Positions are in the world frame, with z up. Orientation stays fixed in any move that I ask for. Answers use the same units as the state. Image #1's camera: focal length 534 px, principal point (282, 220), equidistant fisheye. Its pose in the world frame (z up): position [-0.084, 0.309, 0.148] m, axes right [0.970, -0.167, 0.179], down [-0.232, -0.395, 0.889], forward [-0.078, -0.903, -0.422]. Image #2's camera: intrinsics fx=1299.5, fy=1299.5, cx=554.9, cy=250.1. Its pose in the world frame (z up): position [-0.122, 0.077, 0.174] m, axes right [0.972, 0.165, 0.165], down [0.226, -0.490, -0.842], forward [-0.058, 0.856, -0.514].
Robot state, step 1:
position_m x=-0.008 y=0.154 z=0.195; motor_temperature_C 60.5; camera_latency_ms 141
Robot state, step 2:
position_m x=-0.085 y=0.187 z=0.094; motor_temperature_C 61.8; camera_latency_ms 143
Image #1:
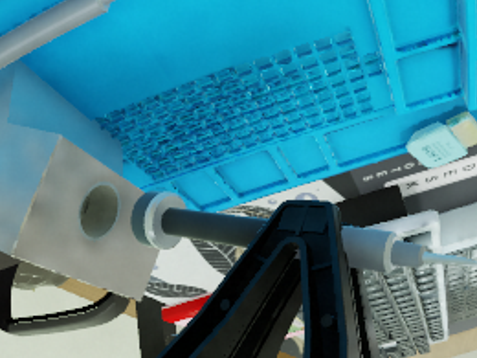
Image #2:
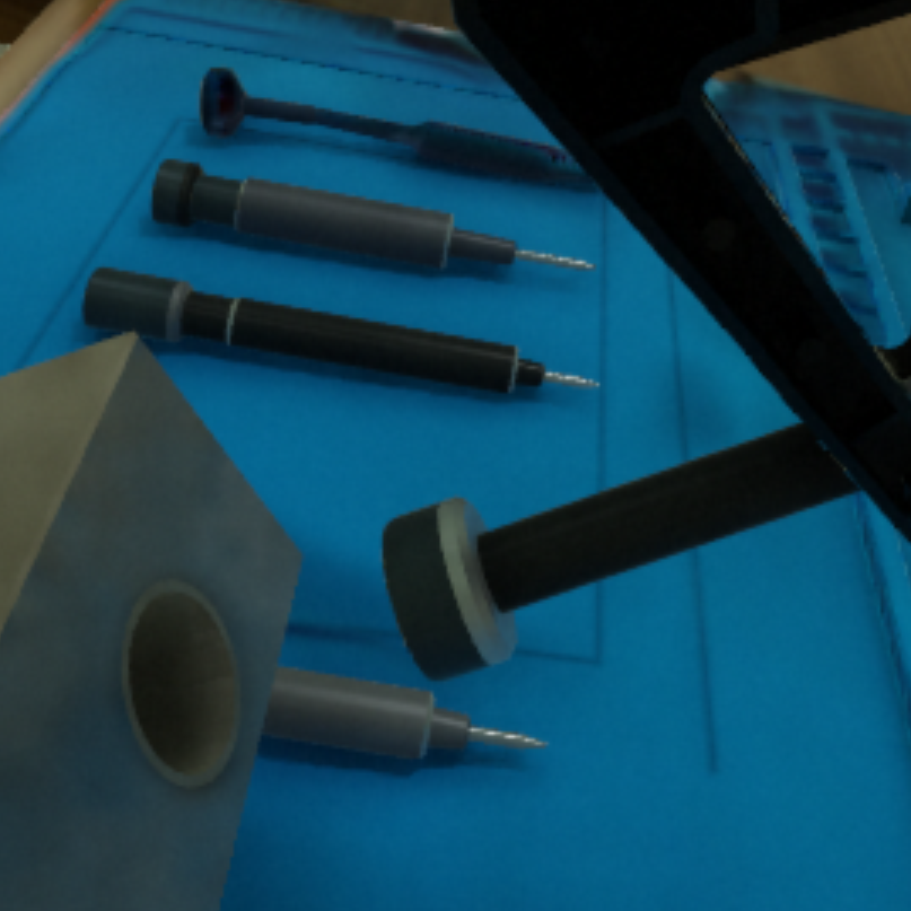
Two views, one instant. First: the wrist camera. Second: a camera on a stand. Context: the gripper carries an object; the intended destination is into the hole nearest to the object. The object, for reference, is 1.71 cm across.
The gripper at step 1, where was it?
x=-0.008 y=0.154 z=0.195
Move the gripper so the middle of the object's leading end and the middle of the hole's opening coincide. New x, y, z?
x=-0.106 y=0.180 z=0.083
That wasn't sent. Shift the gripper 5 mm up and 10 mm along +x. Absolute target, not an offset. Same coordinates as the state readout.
x=-0.075 y=0.187 z=0.099
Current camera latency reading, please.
143 ms
